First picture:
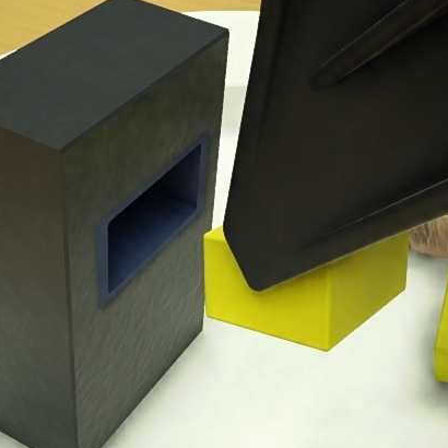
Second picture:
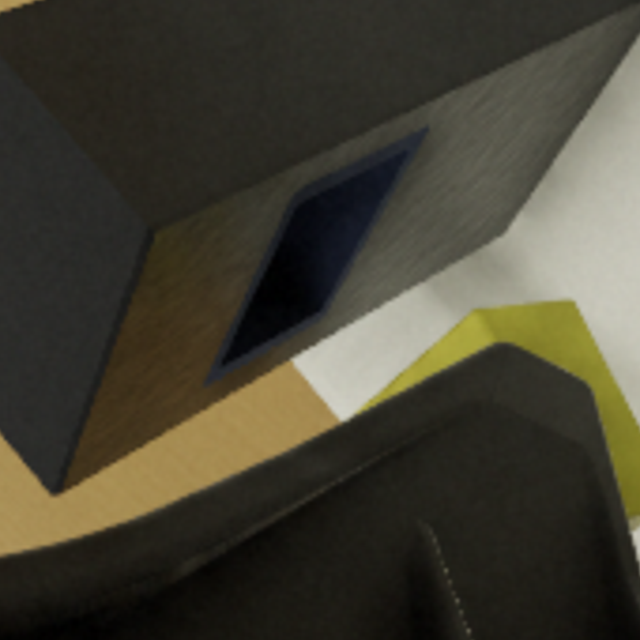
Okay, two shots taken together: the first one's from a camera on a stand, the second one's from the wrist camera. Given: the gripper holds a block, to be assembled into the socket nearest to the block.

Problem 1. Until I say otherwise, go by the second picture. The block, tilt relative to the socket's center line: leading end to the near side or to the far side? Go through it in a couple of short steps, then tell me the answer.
If it were straight, the block would be seen about 79° from end-on
It's seen about 74° from end-on
Its back end leans 79 - 74 = 5° to the near side, so its leading end points to the far side
So: far side

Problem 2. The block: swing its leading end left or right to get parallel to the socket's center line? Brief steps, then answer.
Leading end at [438, 374]
10 mm back along its center line: [477, 454]
If it were straight, that would be at [498, 442]
The difference has a component of 23.7 px left
At about 9.25 px/mm, that's 23.7 / 9.25 = 2.6 mm
Its back end leans asin(2.6 / 10) = 15° that way, so its leading end points right
So: left

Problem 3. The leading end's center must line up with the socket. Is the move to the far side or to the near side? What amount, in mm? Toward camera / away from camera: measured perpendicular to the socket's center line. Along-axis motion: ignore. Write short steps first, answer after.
The second picture: leading end at [438, 374], socket at [310, 263]
The first picture: leading end at [251, 249], socket at [156, 216]
Let g be the gap along the axis, d the offset away from the second picture's camera, and s the offset to the right in the second picture
s ≈ 2.5 mm
In the second picture it looks 18.1 mm out along the axis: 0.96 g + 0.29 d = 18.1
In the first picture it looks -1.2 mm across the axis (down is positive): 0.99 d + 0.17 s = -1.2
Solving: g = 19.4 mm, d = -1.6 mm
So: 1.6 mm to the far side

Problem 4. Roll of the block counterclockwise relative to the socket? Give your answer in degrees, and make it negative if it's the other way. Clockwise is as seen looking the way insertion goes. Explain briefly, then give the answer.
Across its leading end, its midline runs from [360, 440] to [526, 300]
Matched to the socket, that would run from [384, 434] to [501, 304]
So it's rolled about 13° clockwise
So: -13

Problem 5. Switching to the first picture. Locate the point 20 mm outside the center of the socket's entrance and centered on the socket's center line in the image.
[247, 255]

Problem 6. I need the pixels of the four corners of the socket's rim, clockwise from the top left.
[107, 223], [201, 142], [196, 210], [108, 295]

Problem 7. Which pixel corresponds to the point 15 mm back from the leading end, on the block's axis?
[321, 266]

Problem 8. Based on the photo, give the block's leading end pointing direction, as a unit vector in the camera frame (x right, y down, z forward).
[-0.82, -0.20, 0.54]

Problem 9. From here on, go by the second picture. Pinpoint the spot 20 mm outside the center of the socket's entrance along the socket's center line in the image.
[426, 395]

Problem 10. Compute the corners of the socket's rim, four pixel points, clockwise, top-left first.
[297, 204], [411, 147], [320, 311], [217, 369]

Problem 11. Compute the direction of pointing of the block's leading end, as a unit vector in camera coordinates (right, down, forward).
[-0.43, -0.87, 0.22]

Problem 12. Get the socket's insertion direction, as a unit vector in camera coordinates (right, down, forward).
[-0.66, -0.74, 0.12]

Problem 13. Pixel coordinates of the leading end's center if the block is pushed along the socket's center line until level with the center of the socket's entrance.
[324, 245]

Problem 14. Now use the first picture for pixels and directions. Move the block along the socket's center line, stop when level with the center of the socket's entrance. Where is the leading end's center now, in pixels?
[164, 213]

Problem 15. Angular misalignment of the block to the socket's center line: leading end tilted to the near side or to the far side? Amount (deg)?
14° to the far side

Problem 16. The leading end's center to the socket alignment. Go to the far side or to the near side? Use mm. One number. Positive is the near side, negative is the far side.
2.8

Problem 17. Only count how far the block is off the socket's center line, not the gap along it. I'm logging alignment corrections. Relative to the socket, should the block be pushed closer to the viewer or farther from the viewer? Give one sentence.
It should be pushed closer to the viewer.
